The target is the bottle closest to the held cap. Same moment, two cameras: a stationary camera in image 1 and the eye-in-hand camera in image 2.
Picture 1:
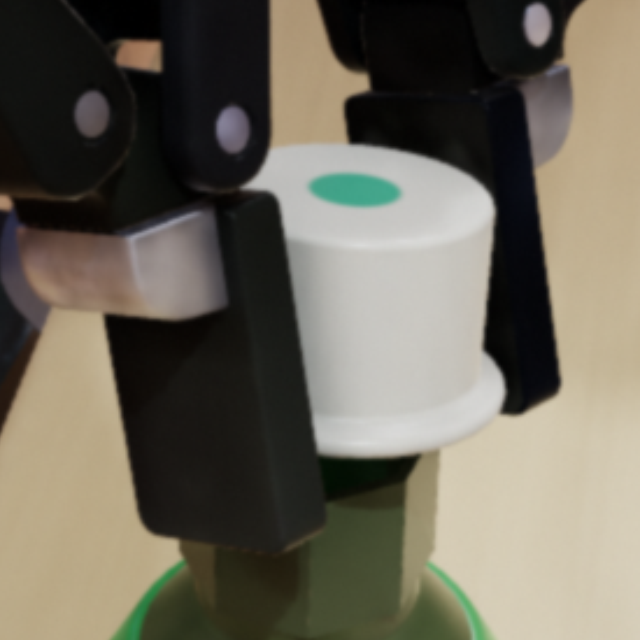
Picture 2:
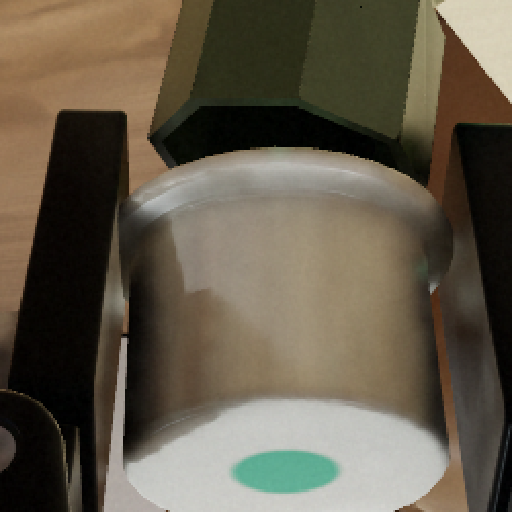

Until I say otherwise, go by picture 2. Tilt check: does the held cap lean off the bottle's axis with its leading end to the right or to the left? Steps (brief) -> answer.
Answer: Leading end at (276, 243)
20 mm back along its center line: (285, 435)
If it were straight, that would be at (239, 439)
The difference has a component of 43.6 px to the right
At about 10.76 px/mm, that's 43.6 / 10.76 = 4.1 mm
Its back end leans asin(4.1 / 20) = 12° that way, so its leading end points to the left
Final answer: left
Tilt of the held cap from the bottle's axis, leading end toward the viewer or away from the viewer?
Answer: away
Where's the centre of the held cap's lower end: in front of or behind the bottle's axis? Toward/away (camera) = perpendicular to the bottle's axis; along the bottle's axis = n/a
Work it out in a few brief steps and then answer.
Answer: Picture 2: leading end at (276, 243), bottle at (284, 167)
Picture 1: leading end at (340, 387), bottle at (309, 420)
Let g be the gap along the axis, d the offset away from picture 2's camera, and s the offset to the right in picture 2
s ≈ 0.6 mm
In picture 2 it looks 7.8 mm out along the axis: 0.89 g + 0.45 d = 7.8
In picture 1 it looks 3.7 mm out along the axis: 0.77 g - 0.44 d + 0.46 s = 3.7
Solving: g = 6.7 mm, d = 4.0 mm
Final answer: behind
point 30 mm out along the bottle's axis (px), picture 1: (313, 200)
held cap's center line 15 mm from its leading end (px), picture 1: (350, 262)
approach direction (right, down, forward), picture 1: [-0.07, 0.80, 0.59]
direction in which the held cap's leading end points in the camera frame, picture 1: [-0.10, 0.92, 0.38]
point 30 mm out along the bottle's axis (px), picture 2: (228, 462)
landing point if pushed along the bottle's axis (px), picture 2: (287, 185)
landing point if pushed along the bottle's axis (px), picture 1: (339, 434)
